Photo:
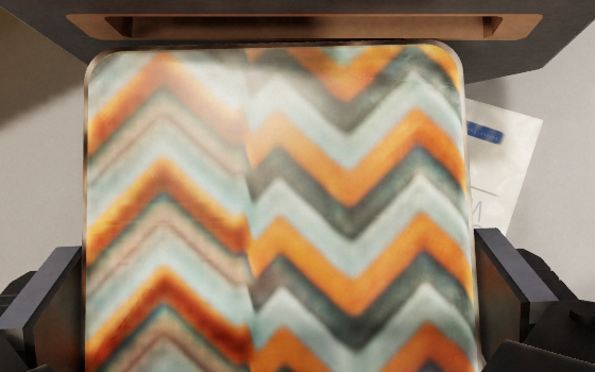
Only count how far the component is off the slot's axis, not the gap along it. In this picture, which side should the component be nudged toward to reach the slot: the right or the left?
It should be nudged toward the right.

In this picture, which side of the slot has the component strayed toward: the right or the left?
It has strayed toward the left.

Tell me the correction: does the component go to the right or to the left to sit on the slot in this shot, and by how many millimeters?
To the right, 5.7 millimeters

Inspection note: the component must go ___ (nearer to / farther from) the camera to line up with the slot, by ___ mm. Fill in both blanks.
Nearer to, 8.1 mm

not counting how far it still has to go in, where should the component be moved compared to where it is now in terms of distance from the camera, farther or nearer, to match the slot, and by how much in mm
nearer, 8.1 mm

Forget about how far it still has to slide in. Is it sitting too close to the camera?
No

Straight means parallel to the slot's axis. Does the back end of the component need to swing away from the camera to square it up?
No

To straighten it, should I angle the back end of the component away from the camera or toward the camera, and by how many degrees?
Toward the camera, 2 degrees

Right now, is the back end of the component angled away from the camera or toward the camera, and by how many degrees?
Away from the camera, 2 degrees

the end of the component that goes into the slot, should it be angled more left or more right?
right

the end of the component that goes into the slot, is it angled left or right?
left

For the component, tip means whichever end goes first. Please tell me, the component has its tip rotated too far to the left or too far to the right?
Too far to the left.
